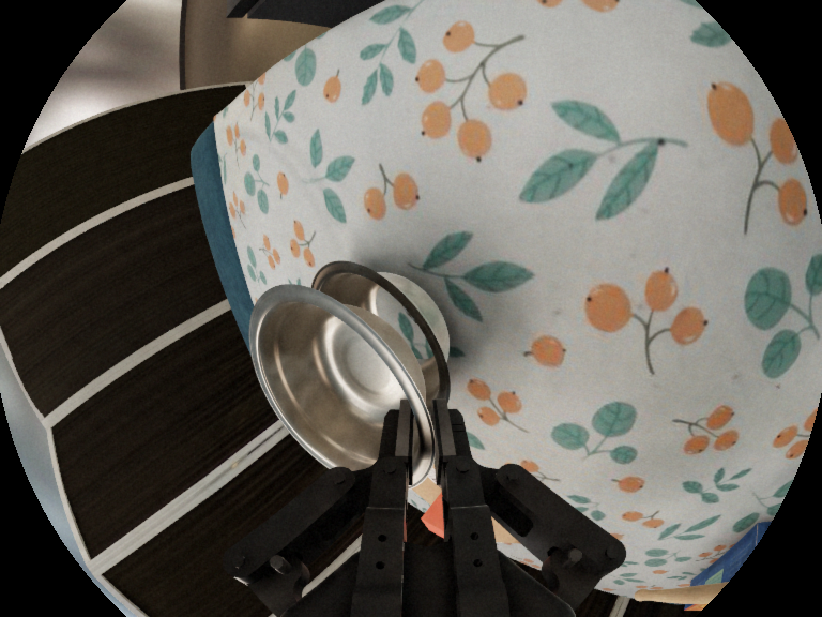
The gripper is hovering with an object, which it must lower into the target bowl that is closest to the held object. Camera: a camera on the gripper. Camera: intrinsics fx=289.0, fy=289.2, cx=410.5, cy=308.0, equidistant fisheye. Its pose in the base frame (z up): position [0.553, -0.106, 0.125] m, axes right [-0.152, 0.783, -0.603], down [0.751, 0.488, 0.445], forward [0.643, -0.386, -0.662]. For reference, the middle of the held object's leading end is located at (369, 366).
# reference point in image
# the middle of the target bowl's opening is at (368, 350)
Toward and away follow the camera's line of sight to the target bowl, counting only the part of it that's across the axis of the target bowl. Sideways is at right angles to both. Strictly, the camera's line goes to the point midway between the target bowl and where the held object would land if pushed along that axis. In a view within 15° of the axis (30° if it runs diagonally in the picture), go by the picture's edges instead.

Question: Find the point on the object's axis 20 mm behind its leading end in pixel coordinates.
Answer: (349, 382)
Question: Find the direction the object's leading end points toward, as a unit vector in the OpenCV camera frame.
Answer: [0.47, -0.33, 0.82]
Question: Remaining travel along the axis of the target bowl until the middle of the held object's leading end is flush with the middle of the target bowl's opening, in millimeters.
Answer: 14.4 mm
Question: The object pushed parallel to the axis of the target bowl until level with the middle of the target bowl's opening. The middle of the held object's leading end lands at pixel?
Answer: (383, 354)
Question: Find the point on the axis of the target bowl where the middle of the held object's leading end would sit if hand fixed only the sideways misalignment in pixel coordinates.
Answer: (354, 361)
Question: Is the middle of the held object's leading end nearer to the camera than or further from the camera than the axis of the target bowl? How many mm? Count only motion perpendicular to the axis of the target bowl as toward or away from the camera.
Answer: Nearer, 13.2 mm
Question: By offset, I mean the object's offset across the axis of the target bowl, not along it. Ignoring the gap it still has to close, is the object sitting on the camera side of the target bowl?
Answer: Yes
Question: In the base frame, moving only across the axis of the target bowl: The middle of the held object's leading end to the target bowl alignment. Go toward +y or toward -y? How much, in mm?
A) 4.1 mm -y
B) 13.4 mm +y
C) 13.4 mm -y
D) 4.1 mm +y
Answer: C
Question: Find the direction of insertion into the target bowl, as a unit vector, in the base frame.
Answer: [0.00, 0.00, -1.00]
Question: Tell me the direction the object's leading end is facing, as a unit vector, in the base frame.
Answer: [0.20, -0.11, -0.97]
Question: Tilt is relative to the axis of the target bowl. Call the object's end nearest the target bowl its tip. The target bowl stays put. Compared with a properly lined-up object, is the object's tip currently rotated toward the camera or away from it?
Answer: The tip is rotated 13.2° away from the camera.
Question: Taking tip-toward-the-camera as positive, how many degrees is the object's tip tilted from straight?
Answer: -13.2 degrees
